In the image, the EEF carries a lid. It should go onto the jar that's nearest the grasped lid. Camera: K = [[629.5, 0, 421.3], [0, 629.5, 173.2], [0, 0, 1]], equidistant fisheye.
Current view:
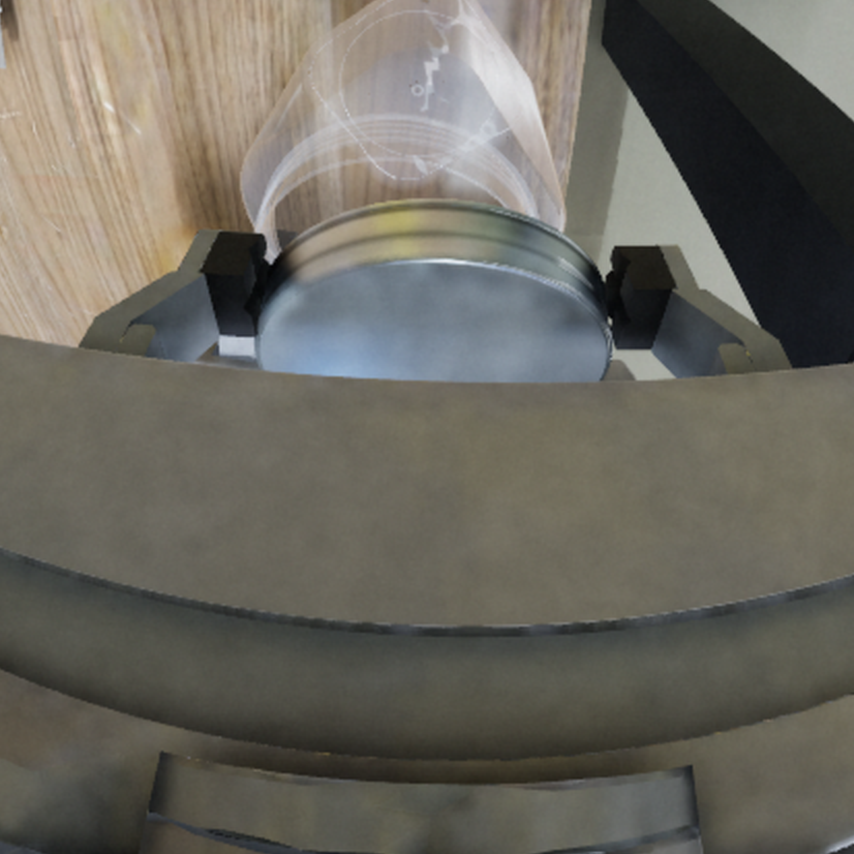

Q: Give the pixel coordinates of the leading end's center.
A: [433, 322]
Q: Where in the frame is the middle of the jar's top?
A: [392, 284]
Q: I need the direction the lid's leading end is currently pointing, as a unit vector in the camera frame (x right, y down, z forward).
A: [0.03, -0.66, 0.75]
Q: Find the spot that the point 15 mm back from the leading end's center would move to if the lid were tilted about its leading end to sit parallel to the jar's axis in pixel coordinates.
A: [431, 368]
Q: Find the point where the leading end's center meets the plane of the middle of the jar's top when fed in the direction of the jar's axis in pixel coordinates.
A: [435, 286]
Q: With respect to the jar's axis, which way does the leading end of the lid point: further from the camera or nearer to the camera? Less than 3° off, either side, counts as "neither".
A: nearer
